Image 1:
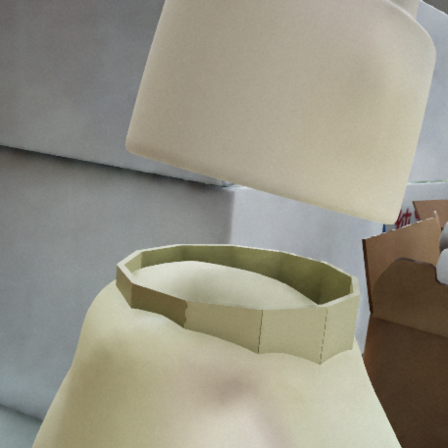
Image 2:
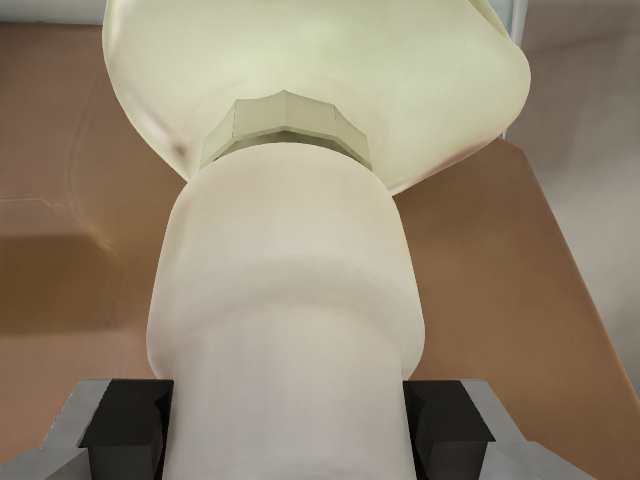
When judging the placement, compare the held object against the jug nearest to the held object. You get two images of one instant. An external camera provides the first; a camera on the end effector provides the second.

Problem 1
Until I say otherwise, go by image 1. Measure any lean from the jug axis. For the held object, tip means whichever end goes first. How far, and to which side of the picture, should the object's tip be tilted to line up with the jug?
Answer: 9° to the right
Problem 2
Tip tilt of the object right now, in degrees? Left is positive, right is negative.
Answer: +9°
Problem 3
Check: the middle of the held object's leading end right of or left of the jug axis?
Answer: right
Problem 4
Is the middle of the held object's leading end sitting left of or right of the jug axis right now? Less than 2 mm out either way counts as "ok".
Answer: right
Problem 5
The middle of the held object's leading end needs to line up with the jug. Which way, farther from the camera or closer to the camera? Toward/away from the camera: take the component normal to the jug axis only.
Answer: closer
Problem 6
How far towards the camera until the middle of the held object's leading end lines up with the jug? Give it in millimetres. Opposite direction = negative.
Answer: 2.2
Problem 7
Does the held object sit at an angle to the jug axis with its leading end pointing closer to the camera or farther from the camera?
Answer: closer
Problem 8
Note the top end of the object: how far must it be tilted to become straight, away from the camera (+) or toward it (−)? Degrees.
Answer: -7°
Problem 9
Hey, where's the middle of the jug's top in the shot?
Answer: (243, 271)
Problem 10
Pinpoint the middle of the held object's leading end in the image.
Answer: (263, 189)
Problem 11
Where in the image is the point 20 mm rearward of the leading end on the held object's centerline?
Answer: (288, 96)
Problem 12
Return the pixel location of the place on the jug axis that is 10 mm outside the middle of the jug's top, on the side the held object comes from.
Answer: (247, 225)
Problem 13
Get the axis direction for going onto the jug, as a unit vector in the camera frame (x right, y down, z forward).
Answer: [-0.13, 0.96, 0.25]
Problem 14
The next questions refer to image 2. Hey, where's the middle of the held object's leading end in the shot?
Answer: (286, 240)
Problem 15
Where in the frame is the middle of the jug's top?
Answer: (287, 199)
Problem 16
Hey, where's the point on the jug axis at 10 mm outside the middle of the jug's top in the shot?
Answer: (287, 226)
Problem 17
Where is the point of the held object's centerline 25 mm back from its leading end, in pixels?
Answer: (287, 316)
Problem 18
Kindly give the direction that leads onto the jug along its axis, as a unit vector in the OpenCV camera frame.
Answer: [-0.04, -0.78, 0.62]
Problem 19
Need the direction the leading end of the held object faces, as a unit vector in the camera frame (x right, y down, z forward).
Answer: [-0.06, -0.64, 0.76]
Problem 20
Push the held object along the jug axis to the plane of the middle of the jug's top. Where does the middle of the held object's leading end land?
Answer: (286, 191)
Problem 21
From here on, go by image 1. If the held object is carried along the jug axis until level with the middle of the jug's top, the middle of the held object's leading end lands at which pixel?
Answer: (255, 270)
